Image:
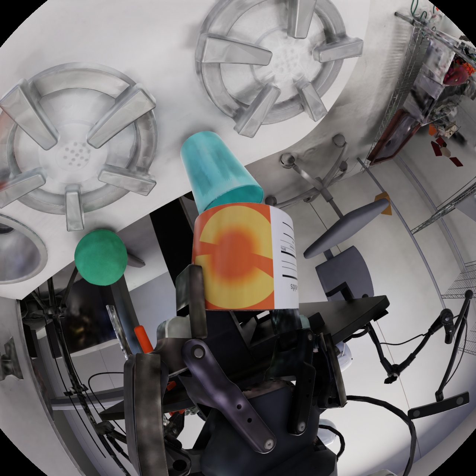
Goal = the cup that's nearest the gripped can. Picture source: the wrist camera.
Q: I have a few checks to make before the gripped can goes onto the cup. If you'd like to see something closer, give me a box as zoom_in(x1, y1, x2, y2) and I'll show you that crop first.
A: zoom_in(130, 140, 350, 360)
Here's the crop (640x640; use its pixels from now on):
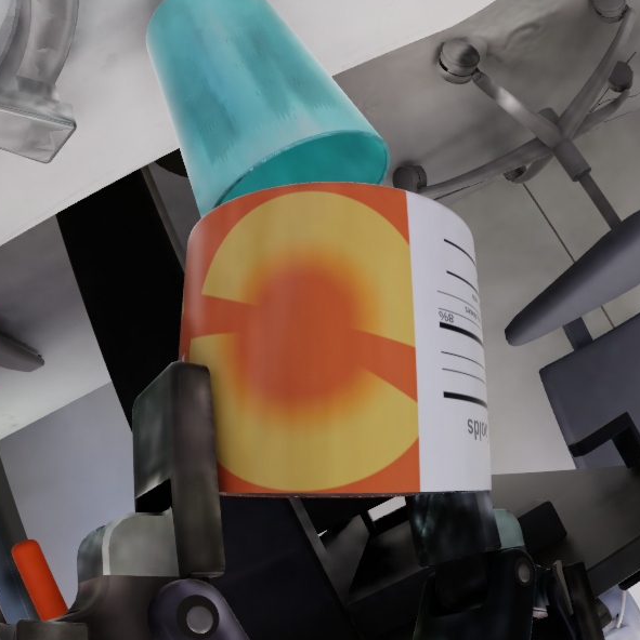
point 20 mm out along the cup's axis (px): (338, 270)
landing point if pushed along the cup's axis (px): (303, 199)

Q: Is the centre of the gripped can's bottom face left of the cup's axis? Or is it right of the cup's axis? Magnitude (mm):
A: right, 0.5 mm
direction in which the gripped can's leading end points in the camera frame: [0.00, -0.94, 0.35]
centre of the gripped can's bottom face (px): (330, 250)
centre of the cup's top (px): (301, 200)

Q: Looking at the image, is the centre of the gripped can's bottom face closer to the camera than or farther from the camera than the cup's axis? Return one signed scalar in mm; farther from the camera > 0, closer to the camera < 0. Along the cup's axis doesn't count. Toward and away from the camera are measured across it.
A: -0.6
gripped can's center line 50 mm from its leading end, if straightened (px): (434, 447)
